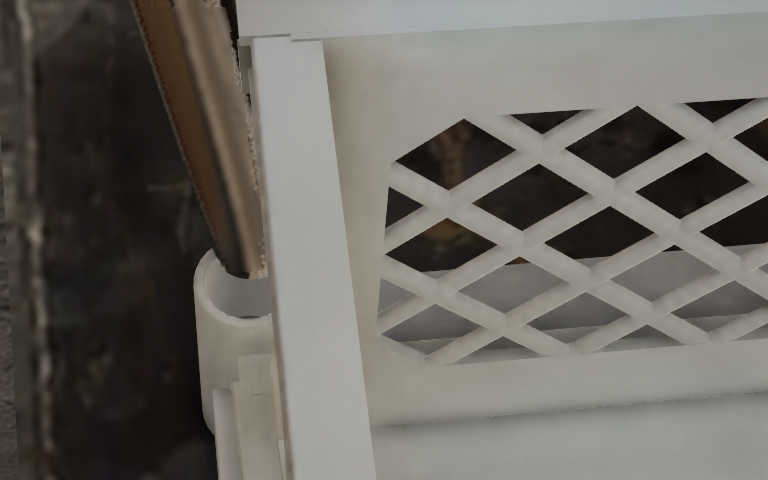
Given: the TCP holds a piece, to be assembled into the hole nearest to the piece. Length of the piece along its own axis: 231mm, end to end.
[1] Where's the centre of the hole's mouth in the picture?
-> [248, 280]
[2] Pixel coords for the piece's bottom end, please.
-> [256, 244]
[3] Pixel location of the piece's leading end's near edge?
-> [256, 278]
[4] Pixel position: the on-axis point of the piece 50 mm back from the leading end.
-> [199, 55]
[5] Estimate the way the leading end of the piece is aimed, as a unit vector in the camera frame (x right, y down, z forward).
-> [0.12, 0.60, 0.79]
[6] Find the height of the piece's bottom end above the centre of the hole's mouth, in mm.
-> 9 mm
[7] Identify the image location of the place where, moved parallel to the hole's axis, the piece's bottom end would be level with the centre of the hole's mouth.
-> [256, 270]
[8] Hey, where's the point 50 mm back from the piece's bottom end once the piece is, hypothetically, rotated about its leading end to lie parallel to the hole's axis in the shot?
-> [254, 77]
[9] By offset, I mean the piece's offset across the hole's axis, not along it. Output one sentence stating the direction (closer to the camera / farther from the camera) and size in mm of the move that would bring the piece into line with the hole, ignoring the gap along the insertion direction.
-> Move it 2 mm closer to the camera.
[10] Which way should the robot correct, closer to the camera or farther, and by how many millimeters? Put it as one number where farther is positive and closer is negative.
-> -2 mm
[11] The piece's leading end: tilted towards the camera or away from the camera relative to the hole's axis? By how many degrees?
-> Towards, 6 deg
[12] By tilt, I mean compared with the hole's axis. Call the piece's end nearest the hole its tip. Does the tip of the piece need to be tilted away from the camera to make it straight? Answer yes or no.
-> yes
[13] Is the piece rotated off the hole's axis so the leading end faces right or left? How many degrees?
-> Right, 10 deg
